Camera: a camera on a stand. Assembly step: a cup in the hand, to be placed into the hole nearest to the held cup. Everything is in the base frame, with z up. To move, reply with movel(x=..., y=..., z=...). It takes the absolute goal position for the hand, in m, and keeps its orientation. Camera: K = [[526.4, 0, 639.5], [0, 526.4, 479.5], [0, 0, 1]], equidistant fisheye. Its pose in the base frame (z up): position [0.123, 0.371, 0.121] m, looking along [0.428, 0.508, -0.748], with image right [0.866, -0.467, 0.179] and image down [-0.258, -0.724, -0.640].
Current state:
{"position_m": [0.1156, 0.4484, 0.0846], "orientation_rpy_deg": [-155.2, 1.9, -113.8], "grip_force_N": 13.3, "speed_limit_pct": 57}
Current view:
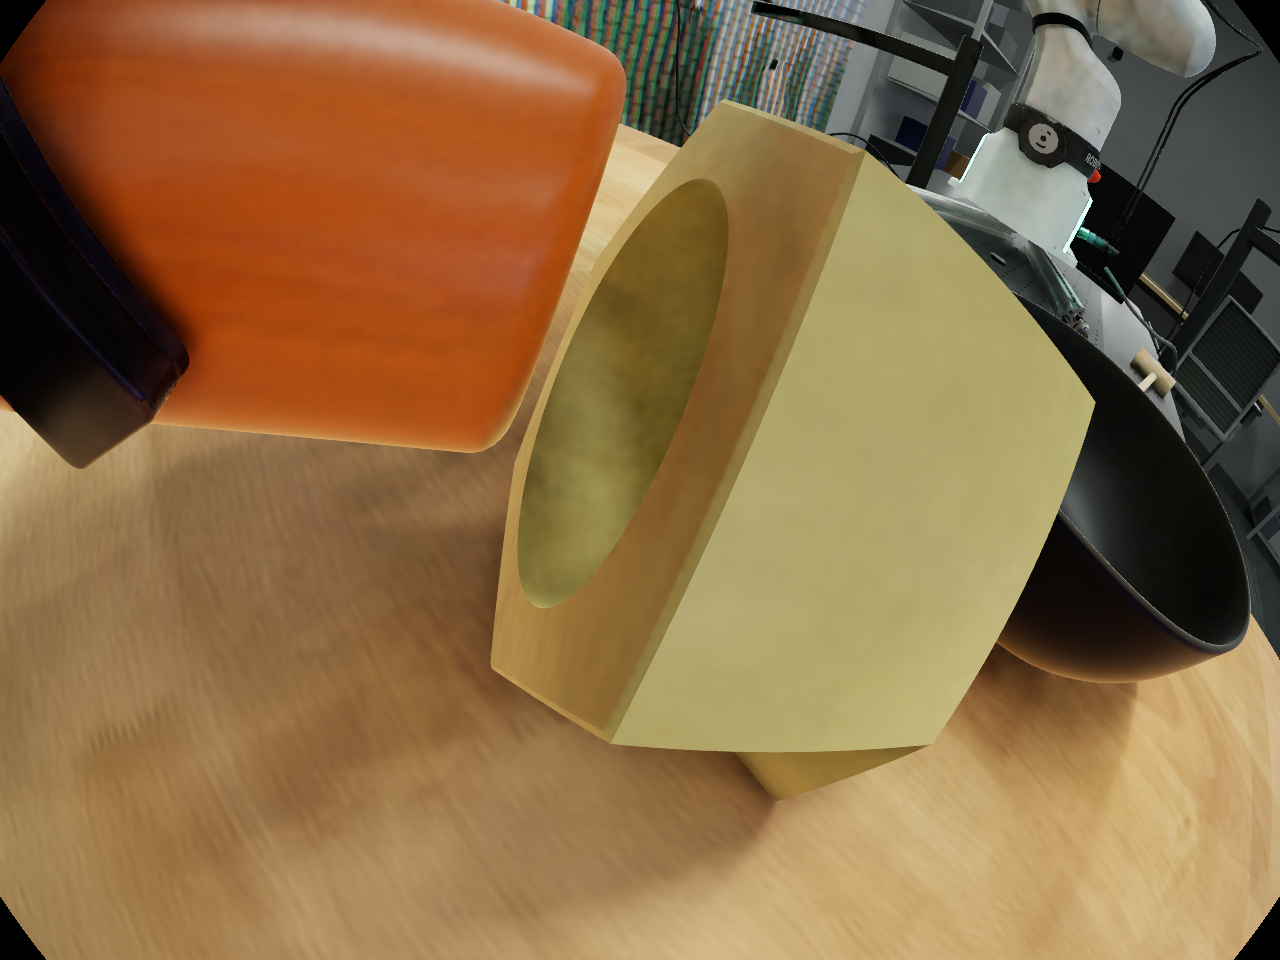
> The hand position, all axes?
[0.1156, 0.4484, 0.0846]

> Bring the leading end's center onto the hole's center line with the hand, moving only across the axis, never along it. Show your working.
Now at [0.1156, 0.4484, 0.0846]
Move by [-0.0058, -0.0006, -0.0145]
x: 0.1156 - 0.0058 = 0.1098
y: 0.4484 - 0.0006 = 0.4478
z: 0.0846 - 0.0145 = 0.0701
So: movel(x=0.1098, y=0.4478, z=0.0701)
